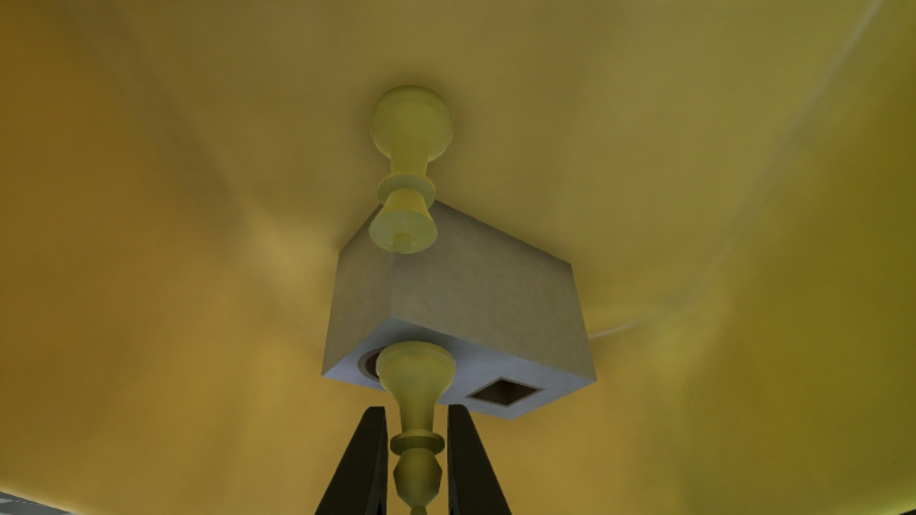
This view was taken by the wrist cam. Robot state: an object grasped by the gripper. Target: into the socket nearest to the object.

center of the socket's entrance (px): (406, 367)
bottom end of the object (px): (416, 362)
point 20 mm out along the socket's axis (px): (403, 459)
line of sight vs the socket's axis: 65 deg
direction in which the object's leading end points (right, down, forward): [-0.05, -0.71, 0.71]
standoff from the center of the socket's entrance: 2.7 mm
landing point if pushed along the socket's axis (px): (416, 350)
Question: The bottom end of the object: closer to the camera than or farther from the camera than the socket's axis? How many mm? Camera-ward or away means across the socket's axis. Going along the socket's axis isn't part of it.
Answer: closer, 8.2 mm
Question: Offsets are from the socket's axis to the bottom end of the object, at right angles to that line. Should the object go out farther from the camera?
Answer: Yes
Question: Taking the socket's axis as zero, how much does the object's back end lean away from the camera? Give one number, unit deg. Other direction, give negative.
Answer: -7
